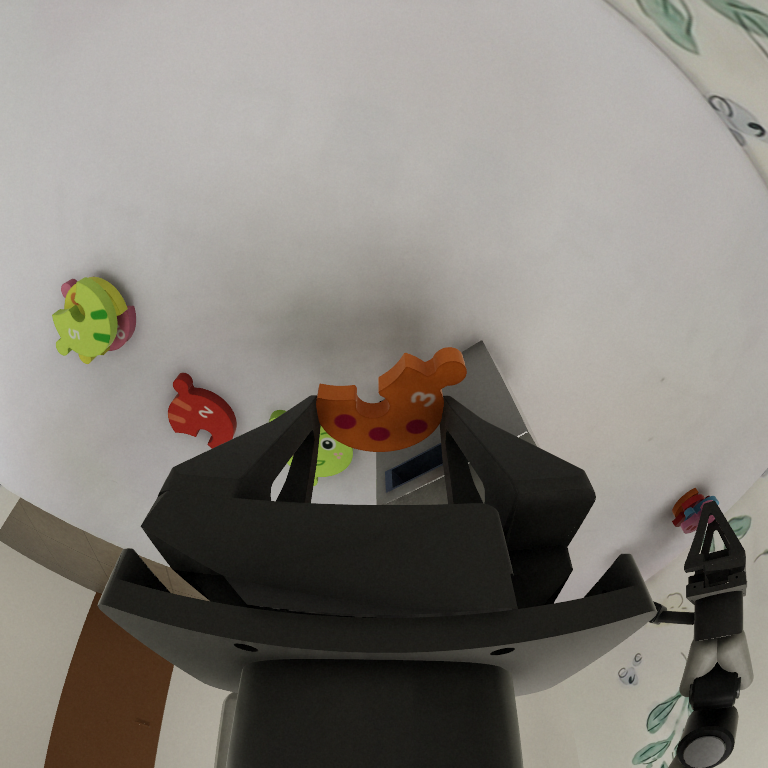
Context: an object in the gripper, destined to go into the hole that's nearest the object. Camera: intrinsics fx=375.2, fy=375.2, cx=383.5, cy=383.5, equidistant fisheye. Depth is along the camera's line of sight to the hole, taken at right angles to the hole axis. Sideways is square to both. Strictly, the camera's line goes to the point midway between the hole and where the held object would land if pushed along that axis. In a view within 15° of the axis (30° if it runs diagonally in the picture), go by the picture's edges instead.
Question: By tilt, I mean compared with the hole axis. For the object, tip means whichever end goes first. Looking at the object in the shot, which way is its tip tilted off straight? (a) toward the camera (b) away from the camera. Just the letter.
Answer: b
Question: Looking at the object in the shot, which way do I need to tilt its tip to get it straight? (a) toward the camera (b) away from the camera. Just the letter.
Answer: a
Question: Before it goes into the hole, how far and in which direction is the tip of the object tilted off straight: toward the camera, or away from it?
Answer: 6° away from the camera
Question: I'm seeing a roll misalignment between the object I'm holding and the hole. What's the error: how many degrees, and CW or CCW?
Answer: 5° CW
